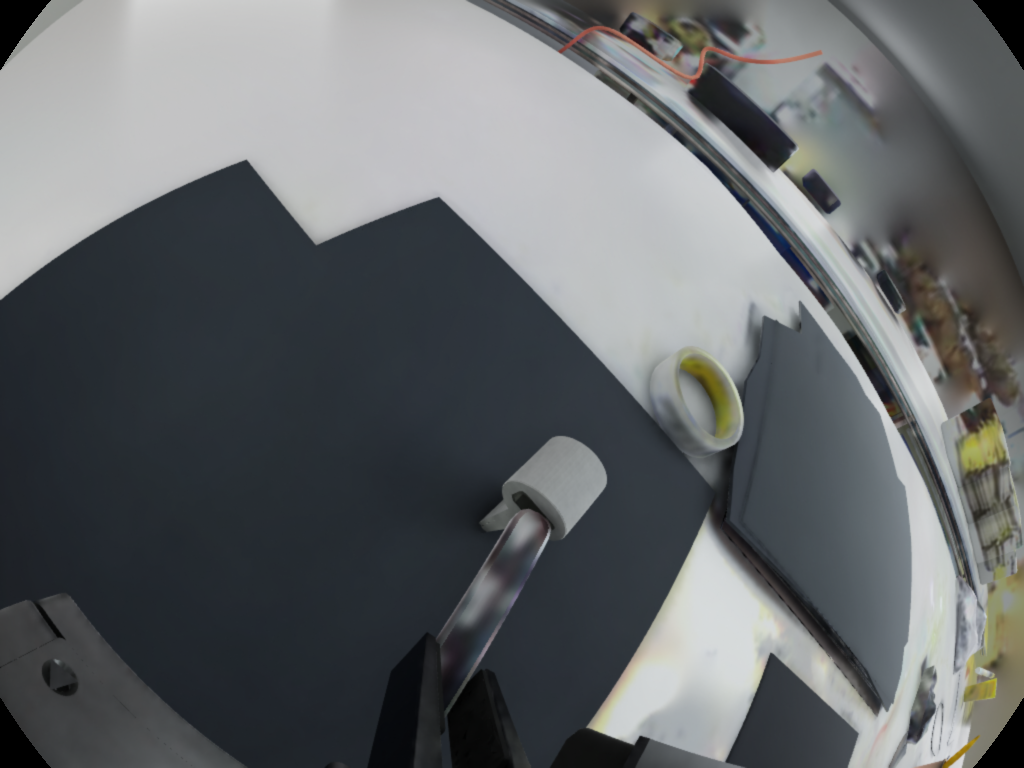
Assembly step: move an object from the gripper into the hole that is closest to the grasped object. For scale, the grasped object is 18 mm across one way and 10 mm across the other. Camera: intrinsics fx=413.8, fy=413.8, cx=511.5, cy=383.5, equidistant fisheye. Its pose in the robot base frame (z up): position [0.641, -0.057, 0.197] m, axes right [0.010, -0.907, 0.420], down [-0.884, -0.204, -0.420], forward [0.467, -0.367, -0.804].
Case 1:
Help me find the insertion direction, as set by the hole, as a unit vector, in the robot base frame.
[0.72, -0.70, 0.00]
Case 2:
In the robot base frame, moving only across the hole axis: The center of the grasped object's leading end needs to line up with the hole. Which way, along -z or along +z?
-z
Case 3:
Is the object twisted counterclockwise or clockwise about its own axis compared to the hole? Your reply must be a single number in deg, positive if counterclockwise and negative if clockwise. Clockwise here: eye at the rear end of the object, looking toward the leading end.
9
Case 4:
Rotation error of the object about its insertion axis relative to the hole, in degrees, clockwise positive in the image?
-9
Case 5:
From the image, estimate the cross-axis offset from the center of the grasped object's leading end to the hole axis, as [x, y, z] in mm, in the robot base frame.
[1.4, 1.4, -3.1]
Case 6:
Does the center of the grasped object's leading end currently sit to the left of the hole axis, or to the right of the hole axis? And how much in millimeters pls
3 mm right
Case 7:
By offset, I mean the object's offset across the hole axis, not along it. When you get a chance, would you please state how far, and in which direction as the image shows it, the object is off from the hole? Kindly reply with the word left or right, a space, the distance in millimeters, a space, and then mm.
right 3 mm
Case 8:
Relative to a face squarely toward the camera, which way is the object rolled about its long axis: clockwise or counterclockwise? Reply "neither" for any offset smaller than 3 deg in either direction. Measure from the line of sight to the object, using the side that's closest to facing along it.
clockwise
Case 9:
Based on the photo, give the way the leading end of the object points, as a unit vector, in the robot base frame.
[0.84, -0.53, -0.08]
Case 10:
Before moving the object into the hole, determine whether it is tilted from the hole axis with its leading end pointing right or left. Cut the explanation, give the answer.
left
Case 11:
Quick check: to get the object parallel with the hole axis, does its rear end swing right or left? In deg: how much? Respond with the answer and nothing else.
13 deg left
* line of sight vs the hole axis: 64 deg
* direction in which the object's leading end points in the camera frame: [0.46, -0.60, 0.65]
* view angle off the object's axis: 63 deg
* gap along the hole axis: 1 mm
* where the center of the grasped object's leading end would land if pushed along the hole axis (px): (538, 514)
